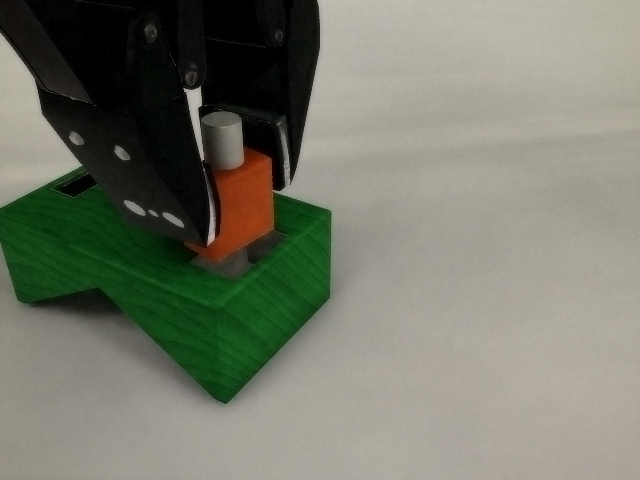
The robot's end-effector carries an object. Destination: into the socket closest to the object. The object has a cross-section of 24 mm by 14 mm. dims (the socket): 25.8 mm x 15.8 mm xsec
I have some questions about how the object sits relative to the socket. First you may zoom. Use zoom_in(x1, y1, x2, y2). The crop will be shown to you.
zoom_in(100, 90, 350, 340)
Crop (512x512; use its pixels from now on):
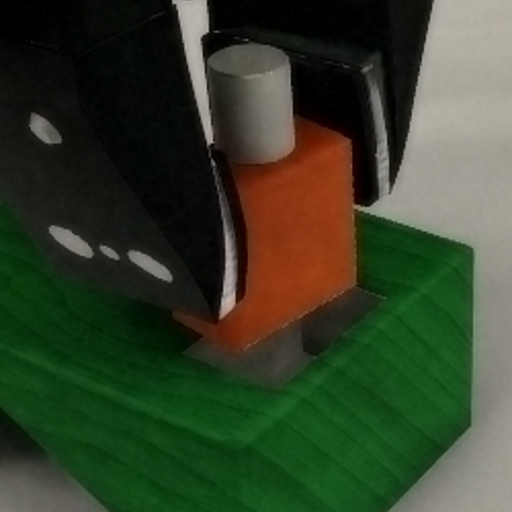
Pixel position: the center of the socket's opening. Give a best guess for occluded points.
(286,320)
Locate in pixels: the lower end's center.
(267,307)
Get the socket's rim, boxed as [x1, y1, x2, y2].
[177, 260, 390, 388]
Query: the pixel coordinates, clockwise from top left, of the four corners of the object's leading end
(170,324), (296,257), (362,290), (235,362)
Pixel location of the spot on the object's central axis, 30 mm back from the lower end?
(251,104)
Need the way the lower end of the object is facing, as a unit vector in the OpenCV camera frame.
[0.00, 0.84, 0.55]
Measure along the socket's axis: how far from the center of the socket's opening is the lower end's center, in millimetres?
4.1 mm
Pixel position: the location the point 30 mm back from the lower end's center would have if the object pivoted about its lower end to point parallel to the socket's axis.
(252,105)
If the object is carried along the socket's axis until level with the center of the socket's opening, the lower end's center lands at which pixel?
(269,332)
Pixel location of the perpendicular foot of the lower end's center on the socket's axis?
(285,295)
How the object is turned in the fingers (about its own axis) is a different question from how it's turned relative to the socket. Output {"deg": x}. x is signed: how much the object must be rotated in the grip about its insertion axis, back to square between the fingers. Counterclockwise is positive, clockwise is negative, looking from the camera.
{"deg": 10}
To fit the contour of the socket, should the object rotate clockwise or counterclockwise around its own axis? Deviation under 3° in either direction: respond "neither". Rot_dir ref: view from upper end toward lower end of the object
Counterclockwise
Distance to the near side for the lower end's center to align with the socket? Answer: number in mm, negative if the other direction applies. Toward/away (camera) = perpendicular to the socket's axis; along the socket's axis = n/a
-2.5
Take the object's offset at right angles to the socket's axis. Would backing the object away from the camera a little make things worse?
No
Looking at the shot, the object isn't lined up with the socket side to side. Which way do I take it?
Right
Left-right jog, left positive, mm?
-2.4 mm
